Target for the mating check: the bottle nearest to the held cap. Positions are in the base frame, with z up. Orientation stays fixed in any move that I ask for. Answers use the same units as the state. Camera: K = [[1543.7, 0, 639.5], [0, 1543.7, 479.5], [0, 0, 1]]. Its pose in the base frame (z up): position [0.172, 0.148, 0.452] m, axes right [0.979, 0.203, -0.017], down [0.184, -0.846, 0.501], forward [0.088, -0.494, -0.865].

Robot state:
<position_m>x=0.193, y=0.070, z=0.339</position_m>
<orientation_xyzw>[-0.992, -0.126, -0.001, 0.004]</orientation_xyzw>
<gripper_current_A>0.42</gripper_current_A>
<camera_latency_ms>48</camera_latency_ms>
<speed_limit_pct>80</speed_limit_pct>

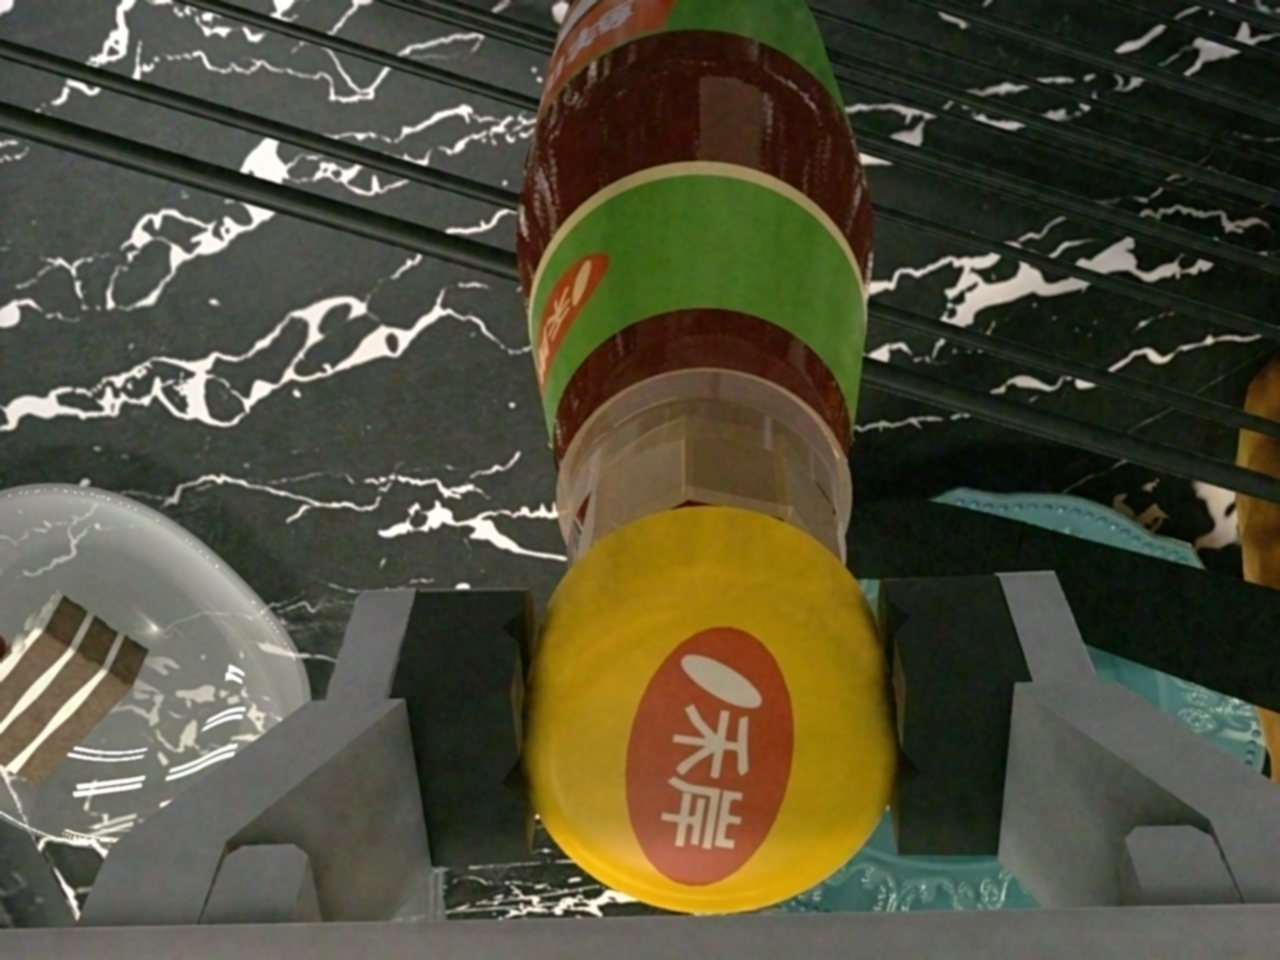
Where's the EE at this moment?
x=0.193, y=0.070, z=0.339
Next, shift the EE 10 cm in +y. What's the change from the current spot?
x=0.000, y=0.100, z=0.000
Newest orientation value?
[-0.992, -0.126, -0.001, 0.004]
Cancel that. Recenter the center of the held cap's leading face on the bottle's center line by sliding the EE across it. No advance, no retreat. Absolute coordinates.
x=0.193, y=0.072, z=0.339
